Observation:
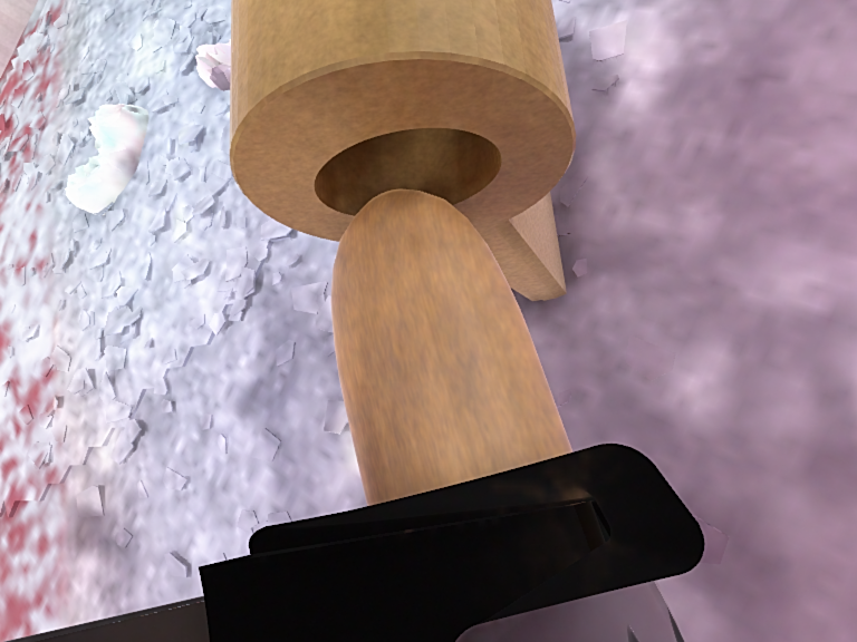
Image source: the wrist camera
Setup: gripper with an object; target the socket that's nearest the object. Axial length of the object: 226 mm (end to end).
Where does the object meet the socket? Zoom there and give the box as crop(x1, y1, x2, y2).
crop(190, 50, 630, 490)
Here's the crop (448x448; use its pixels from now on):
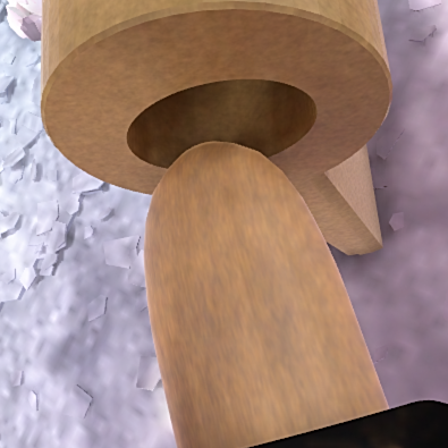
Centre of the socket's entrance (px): x=220, y=131
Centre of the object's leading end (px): x=200, y=153
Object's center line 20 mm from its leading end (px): x=233, y=263
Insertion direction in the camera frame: [-0.09, -0.96, 0.26]
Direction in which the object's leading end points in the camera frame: [-0.27, -0.90, 0.34]
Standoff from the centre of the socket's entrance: 2.4 mm
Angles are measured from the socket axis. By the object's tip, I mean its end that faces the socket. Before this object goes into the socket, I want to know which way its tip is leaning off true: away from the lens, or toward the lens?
Away from the lens
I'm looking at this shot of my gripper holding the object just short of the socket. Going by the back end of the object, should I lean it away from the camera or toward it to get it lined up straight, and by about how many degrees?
Away from the camera, 6°
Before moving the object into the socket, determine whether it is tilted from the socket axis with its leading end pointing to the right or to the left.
Left
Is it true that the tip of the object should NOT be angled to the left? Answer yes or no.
yes
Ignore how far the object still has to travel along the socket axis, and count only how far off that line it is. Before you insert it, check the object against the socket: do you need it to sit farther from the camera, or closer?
Closer
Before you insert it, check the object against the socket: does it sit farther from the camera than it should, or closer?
Farther
